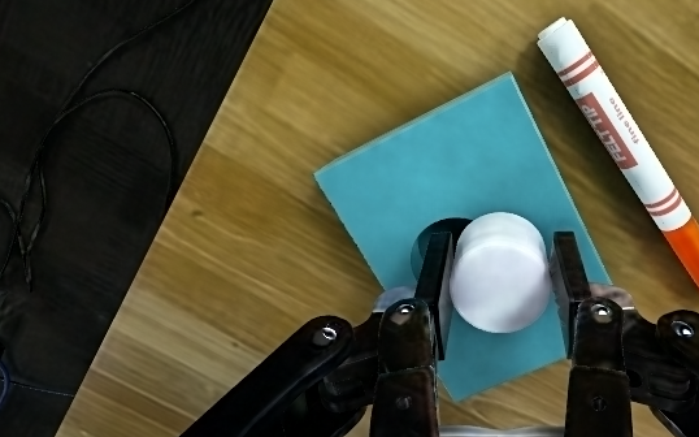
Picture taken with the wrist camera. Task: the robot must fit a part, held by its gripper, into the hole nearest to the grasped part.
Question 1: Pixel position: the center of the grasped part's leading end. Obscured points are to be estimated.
[500, 254]
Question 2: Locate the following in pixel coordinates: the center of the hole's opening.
[457, 261]
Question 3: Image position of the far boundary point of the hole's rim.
[454, 303]
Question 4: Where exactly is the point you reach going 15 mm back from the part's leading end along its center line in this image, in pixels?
[500, 273]
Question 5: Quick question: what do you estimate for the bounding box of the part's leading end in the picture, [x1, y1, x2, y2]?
[455, 212, 545, 294]
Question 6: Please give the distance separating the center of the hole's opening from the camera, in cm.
17.4 cm
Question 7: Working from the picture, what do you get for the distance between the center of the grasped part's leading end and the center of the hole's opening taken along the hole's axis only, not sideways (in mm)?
1.1 mm
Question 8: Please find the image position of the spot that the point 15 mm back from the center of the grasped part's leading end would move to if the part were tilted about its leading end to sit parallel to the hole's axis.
[500, 274]
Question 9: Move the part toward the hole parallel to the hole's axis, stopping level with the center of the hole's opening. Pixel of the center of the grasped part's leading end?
[500, 252]
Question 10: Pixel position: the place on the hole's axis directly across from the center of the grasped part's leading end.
[457, 263]
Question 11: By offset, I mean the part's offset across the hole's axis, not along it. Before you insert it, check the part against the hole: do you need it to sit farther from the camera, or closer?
Farther
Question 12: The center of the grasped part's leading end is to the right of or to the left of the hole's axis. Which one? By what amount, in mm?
right, 16.3 mm
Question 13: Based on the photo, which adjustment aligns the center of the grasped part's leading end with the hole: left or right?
left
